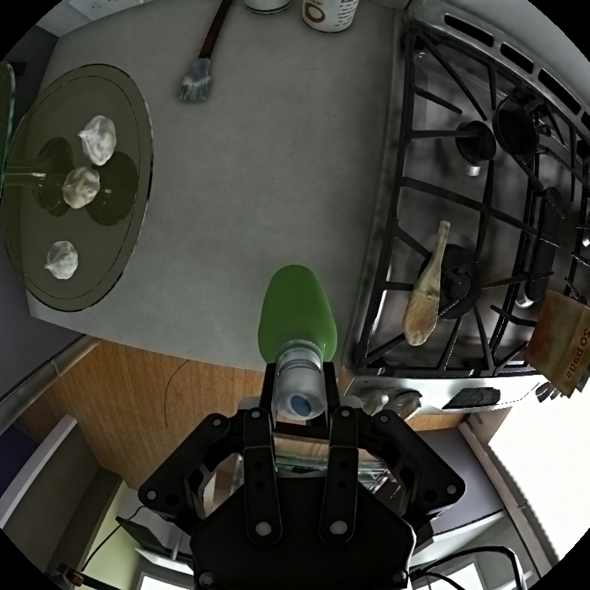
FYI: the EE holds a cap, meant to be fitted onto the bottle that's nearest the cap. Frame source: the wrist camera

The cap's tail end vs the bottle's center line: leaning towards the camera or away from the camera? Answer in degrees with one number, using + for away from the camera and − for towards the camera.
8
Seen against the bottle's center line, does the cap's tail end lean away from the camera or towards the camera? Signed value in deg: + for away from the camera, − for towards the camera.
8
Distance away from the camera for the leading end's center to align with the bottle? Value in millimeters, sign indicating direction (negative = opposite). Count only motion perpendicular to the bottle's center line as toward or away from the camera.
1
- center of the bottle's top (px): [300, 382]
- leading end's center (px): [300, 385]
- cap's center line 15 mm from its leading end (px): [300, 403]
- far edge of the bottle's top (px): [300, 397]
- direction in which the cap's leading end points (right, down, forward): [0.01, -0.45, 0.89]
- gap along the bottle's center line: 4 mm
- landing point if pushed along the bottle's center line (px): [300, 381]
